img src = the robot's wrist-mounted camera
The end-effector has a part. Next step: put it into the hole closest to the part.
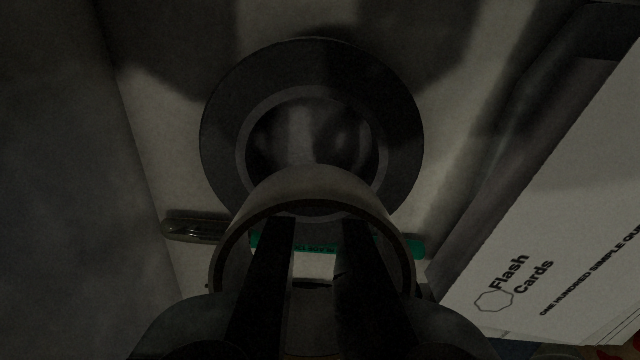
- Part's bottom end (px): x=313, y=235
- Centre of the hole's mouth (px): x=312, y=164
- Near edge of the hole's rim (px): x=313, y=96
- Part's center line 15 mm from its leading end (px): x=313, y=266
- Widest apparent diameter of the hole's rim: 134 px
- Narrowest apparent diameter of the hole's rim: 120 px
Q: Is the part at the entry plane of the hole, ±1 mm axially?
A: No
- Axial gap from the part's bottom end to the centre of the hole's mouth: 26.1 mm
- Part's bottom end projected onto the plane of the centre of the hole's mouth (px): x=314, y=188
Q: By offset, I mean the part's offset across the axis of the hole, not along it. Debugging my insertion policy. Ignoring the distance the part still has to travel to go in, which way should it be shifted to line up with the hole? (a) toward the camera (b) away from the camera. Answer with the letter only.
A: a
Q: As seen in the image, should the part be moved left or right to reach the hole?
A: Left
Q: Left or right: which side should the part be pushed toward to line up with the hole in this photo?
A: left
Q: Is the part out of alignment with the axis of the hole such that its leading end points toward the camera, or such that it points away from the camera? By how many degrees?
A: 12.8 degrees away
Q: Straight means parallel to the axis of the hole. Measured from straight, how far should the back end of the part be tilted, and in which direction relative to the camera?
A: 12.8°, away from the camera
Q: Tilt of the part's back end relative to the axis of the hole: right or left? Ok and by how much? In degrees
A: 0.5 degrees right
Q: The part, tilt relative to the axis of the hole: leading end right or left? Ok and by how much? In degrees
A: 0.5 degrees left
